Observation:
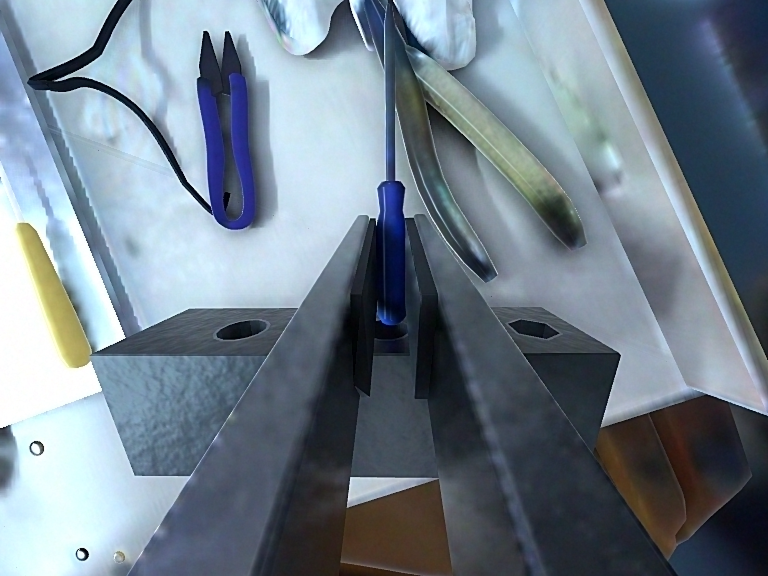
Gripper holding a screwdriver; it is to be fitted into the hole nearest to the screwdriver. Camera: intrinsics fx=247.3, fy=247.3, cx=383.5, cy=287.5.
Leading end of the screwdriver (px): [392, 320]
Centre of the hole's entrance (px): [386, 328]
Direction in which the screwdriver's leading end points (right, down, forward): [0.01, 0.96, 0.29]
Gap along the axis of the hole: 0.8 mm
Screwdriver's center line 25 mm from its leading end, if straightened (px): [392, 257]

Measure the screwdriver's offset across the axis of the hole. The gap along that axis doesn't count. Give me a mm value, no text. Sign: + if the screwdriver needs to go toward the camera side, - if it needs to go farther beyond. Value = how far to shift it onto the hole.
5.4

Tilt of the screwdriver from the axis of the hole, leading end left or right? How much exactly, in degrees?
0°
